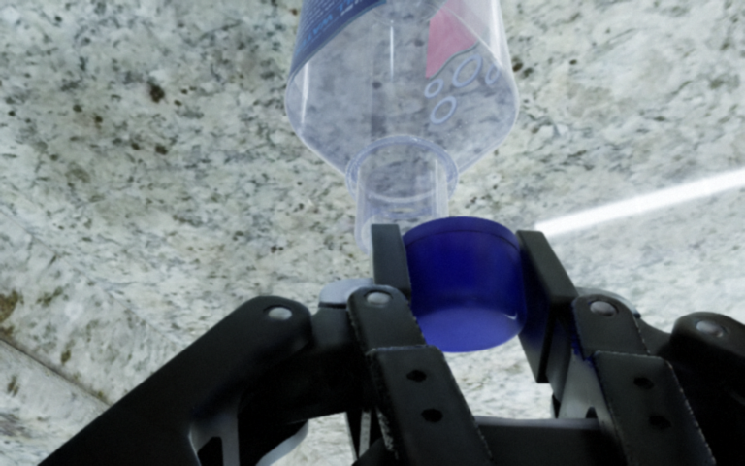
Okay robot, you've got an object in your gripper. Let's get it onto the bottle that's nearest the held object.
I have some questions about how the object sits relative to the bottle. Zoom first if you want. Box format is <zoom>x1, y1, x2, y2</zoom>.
<zoom>240, 76, 630, 466</zoom>
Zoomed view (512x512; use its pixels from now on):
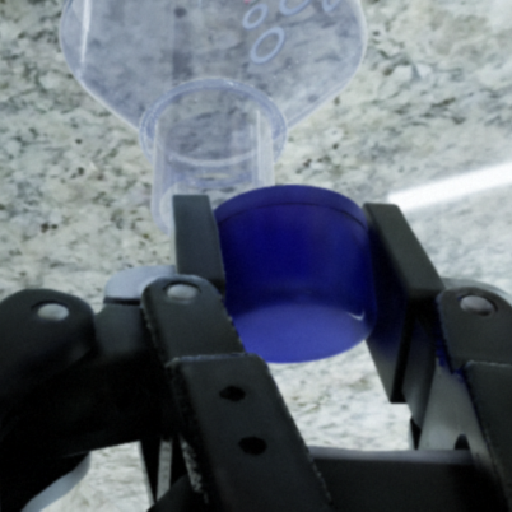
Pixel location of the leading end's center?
(283, 230)
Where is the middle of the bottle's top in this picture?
(213, 210)
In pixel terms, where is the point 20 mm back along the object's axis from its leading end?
(291, 325)
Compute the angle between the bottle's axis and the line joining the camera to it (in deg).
49.2 degrees
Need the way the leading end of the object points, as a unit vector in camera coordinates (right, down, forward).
[0.00, -0.84, 0.55]
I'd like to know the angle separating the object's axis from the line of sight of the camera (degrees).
58.6 degrees
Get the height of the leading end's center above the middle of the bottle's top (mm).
7.7 mm
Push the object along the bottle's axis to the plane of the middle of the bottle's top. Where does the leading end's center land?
(281, 199)
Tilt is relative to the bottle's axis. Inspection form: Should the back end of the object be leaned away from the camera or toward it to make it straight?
The back end should be leaned 7.9° toward the camera.
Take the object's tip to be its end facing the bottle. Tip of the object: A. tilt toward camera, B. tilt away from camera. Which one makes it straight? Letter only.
B
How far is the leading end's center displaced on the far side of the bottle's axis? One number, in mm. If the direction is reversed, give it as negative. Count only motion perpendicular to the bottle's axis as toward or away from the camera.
-2.3
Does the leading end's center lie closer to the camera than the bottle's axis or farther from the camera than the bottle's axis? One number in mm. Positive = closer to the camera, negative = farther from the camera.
2.3
